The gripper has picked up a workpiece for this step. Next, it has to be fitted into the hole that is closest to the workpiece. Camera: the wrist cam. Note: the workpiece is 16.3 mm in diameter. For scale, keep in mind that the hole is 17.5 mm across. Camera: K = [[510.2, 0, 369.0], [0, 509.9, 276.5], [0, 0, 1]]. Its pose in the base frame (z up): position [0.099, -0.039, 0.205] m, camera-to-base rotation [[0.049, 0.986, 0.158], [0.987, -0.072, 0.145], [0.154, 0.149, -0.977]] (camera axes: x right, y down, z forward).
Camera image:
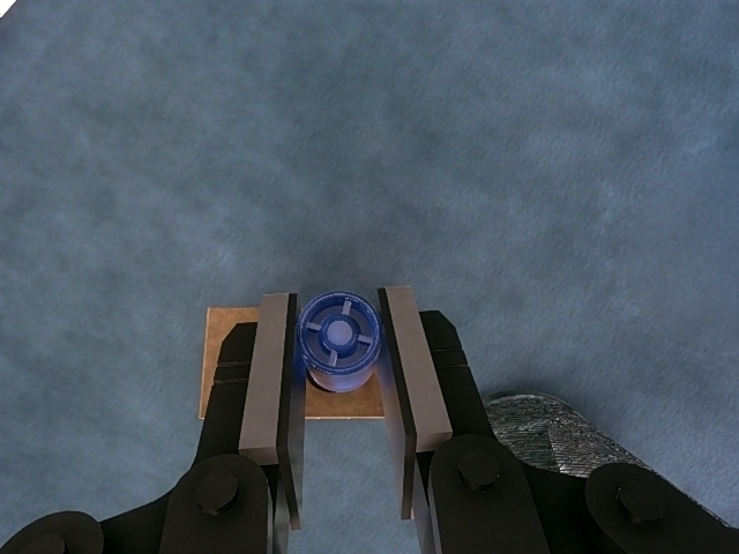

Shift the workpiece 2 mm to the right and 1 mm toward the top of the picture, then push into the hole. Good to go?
No. That move goes the wrong way. Swing the workpiece's tail end 2.2° toward the bottom of the picture, pivoting on its leading end. Move the workpiece 2 mm to the left and 1 mm toward the top of the picture. Then guide it straight in.
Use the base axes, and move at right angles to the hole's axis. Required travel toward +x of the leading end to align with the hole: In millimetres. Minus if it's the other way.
-1
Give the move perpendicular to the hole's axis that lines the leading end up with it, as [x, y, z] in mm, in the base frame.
[-1.4, -2.1, -0.8]
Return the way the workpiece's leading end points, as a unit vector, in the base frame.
[0.45, 0.08, -0.89]
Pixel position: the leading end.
[341, 356]
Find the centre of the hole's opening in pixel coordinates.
[333, 359]
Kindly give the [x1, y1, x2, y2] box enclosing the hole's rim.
[300, 326, 365, 392]
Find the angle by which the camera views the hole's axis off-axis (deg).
6.4°
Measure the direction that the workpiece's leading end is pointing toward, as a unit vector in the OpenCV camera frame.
[-0.04, 0.30, 0.95]
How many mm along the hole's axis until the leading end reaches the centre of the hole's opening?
Unclear from nearly end-on: roughly 15 to 30 mm. A look from the side would help.
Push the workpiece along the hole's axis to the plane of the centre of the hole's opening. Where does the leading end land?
[341, 364]
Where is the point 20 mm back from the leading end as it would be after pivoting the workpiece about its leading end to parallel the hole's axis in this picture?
[341, 345]
